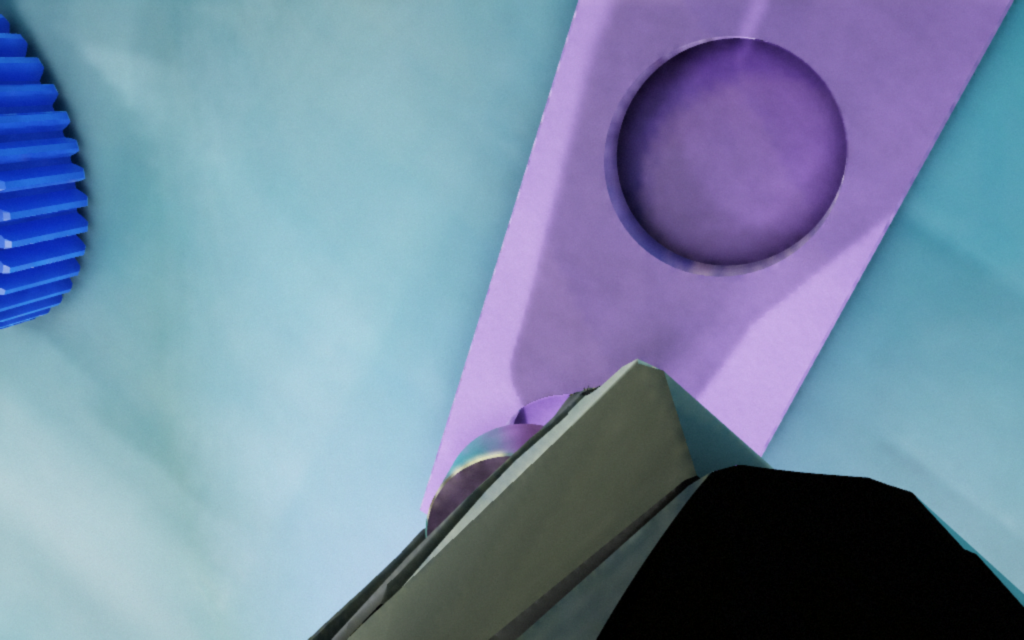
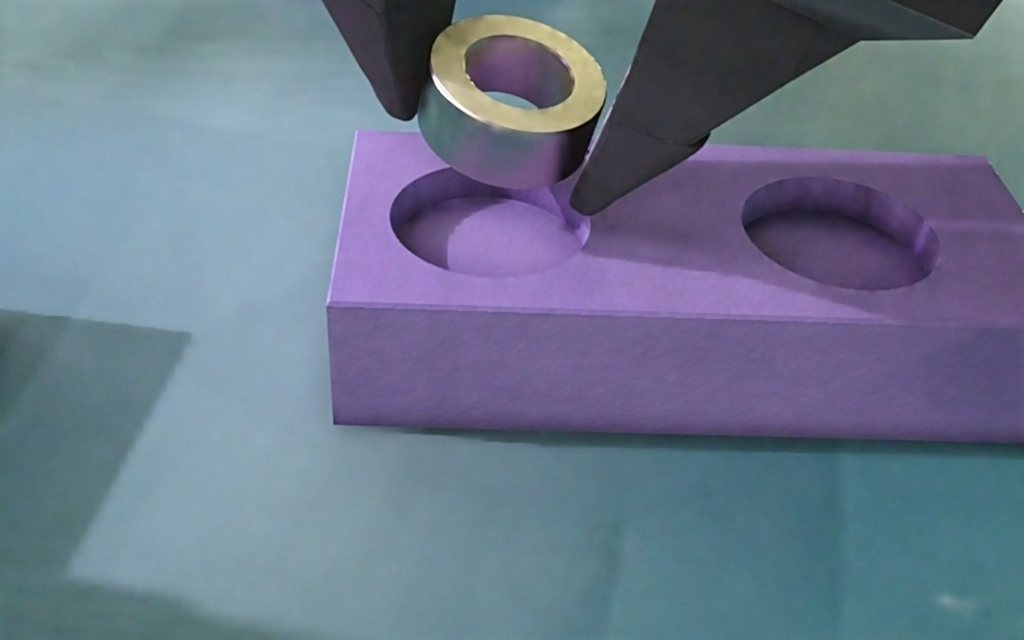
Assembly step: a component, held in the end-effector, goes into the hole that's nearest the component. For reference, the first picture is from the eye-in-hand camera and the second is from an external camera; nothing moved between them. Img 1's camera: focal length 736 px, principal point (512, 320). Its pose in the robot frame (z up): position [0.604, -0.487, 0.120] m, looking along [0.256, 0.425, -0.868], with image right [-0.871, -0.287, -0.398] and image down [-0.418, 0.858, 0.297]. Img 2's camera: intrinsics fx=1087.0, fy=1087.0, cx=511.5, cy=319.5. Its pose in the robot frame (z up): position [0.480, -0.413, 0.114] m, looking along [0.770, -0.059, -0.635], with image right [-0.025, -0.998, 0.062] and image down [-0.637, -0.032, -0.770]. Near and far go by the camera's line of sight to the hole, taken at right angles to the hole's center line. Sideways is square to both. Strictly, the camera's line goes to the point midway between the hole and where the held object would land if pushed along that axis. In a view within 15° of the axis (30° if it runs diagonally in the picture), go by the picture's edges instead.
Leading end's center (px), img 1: (530, 505)
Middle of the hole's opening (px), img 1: (580, 482)
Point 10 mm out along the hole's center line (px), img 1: (559, 516)
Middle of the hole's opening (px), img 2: (490, 216)
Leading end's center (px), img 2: (503, 128)
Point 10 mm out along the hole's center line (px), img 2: (493, 158)
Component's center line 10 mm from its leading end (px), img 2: (518, 73)
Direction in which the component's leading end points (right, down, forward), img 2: [-0.22, 0.62, 0.76]
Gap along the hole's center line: 12.6 mm
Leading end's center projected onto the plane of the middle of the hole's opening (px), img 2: (498, 201)
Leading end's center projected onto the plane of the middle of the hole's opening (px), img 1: (560, 463)
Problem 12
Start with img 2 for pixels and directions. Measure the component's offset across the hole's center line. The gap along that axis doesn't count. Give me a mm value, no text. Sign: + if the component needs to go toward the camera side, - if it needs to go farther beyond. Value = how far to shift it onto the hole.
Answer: 4.1
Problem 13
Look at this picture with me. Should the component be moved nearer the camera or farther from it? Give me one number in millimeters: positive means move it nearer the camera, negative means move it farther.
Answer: +4.1 mm
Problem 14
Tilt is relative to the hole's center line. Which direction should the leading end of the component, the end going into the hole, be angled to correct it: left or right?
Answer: right
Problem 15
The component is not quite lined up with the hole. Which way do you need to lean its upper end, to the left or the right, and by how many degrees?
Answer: To the left, 9°
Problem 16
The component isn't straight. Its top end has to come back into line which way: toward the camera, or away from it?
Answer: away
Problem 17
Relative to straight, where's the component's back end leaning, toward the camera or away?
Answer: It's leaning toward the camera.
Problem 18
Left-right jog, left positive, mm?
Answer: 1.1 mm
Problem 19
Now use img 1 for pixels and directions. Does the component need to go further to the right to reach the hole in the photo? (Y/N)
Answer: Y
